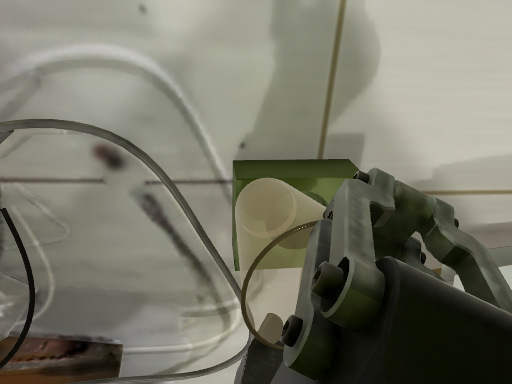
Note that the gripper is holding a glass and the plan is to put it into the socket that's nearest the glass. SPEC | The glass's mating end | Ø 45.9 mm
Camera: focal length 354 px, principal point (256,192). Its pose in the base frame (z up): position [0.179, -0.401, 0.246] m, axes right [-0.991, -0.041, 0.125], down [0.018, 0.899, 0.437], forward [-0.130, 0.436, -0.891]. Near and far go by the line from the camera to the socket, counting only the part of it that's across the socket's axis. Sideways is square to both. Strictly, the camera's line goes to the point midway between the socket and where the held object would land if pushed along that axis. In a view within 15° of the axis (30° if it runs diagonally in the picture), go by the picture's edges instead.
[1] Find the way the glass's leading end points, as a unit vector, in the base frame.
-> [0.09, 0.09, -0.99]
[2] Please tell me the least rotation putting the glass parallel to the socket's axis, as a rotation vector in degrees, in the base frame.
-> [-5, 5, 0]
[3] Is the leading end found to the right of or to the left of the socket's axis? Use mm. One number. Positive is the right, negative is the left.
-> -17.7
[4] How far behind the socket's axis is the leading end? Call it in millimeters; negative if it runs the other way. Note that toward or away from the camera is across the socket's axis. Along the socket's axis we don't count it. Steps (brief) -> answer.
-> Leading end at (264,205), socket at (298,221)
Gap along the axis ≈ 5.3 mm
Pushed straight in, it lands at (263,202)
Its miss has a component of 30.6 px toward the viewer
Scale that way ≈ 1.25 px/mm
Offset = 30.6 / 1.25 = 24.5 mm
Answer: -24.5
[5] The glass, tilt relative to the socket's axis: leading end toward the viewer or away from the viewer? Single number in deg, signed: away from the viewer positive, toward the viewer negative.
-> 3
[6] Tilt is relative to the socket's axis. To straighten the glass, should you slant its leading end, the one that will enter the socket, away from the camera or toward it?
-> toward
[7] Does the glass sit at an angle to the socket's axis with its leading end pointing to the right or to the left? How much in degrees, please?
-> left, 7 degrees
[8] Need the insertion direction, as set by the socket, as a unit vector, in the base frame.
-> [0.00, 0.00, -1.00]
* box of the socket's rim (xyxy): [265, 191, 331, 249]
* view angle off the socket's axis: 34 degrees
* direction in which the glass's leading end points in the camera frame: [-0.22, -0.35, 0.91]
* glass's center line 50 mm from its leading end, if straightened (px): (278,250)
